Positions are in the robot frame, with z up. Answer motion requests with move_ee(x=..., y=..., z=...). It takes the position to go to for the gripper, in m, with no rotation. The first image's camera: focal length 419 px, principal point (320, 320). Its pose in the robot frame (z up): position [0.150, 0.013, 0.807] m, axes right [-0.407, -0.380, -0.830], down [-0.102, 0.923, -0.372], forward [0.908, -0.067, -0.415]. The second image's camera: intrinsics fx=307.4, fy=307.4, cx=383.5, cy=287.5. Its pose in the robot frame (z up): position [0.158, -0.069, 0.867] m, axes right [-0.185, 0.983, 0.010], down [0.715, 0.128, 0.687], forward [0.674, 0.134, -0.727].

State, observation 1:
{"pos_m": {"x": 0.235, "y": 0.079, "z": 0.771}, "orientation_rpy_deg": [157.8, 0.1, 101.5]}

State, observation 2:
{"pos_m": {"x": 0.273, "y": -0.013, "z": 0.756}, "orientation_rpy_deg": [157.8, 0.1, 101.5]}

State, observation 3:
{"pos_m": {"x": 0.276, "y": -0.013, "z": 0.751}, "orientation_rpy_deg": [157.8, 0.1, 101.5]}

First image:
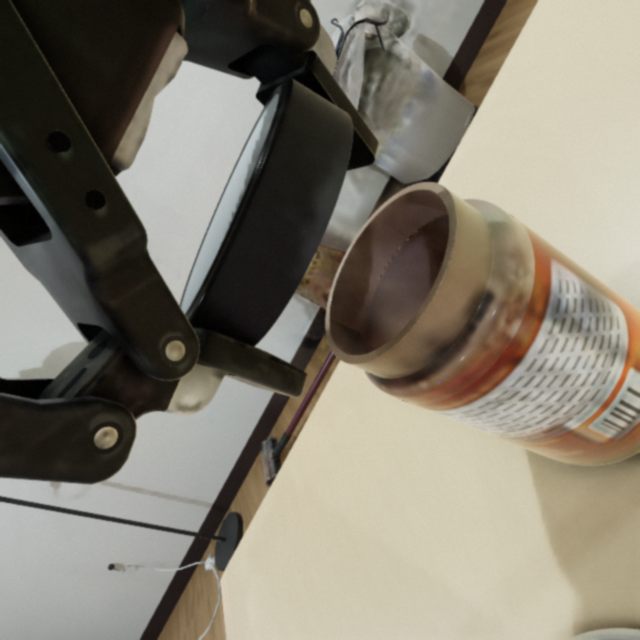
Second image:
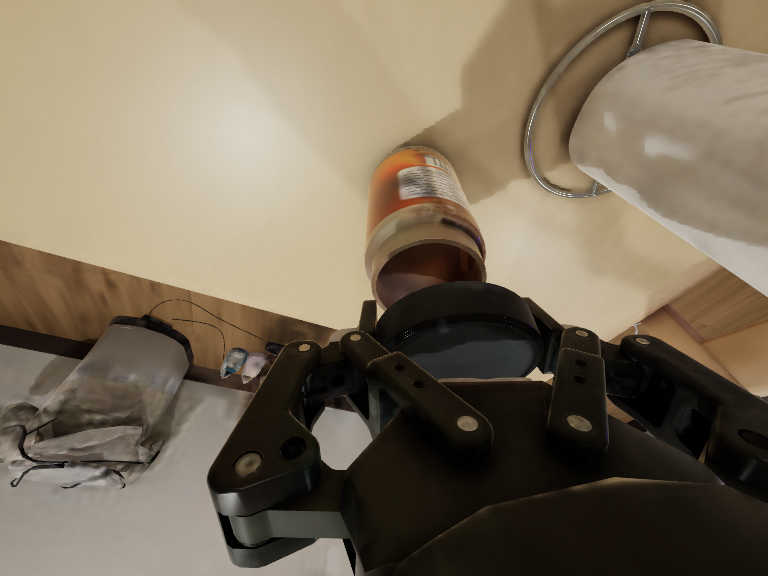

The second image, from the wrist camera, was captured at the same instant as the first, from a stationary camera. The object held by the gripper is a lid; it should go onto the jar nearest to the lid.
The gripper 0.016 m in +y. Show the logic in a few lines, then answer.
Now at {"x": 0.276, "y": -0.013, "z": 0.751}
Move by {"x": 0.000, "y": 0.016, "z": 0.000}
x: 0.276 + 0.000 = 0.276
y: -0.013 + 0.016 = 0.003
z: 0.751 + 0.000 = 0.751
Answer: move_ee(x=0.276, y=0.003, z=0.751)
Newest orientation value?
[157.8, 0.1, 101.5]
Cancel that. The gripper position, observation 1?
{"x": 0.235, "y": 0.079, "z": 0.771}
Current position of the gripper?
{"x": 0.276, "y": -0.013, "z": 0.751}
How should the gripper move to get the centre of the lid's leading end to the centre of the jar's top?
move_ee(x=0.280, y=-0.019, z=0.714)
